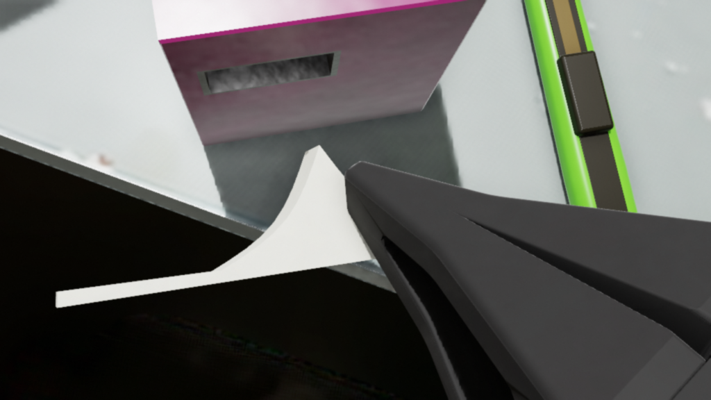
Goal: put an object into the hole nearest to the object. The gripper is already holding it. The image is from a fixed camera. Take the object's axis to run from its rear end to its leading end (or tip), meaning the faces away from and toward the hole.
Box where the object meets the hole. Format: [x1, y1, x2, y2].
[120, 0, 450, 330]
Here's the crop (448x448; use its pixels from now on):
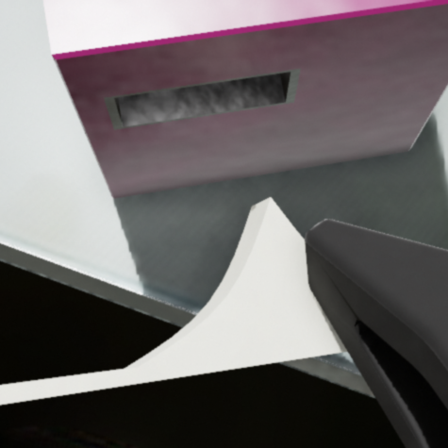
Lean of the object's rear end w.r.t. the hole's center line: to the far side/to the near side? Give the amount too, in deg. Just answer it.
6° to the far side
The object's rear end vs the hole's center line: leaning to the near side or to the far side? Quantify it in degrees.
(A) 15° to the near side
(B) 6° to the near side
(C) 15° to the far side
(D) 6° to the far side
D
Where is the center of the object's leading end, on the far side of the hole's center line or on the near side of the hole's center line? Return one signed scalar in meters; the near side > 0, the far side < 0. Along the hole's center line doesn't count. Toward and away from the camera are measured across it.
-0.0135
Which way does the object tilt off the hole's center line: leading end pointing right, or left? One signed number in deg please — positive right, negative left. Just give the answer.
3
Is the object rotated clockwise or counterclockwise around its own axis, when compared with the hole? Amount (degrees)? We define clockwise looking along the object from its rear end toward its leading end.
17° clockwise
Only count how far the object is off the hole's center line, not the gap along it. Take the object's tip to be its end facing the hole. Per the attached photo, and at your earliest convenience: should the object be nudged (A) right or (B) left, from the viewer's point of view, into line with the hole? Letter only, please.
B
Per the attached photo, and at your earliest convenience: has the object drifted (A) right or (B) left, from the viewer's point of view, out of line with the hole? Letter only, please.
A
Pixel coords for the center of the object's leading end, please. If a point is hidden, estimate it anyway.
(261, 201)
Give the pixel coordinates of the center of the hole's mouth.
(204, 100)
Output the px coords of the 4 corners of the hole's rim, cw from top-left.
(113, 98), (290, 71), (285, 102), (122, 127)
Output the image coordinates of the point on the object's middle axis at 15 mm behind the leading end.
(274, 292)
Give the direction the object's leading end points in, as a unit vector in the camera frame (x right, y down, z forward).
[-0.14, -0.99, 0.05]
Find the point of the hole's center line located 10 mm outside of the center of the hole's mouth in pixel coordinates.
(215, 163)
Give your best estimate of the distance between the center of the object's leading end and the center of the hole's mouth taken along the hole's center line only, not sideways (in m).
0.0137
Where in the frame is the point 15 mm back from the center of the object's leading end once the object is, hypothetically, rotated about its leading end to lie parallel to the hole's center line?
(278, 291)
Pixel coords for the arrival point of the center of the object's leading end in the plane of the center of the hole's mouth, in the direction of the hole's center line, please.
(246, 121)
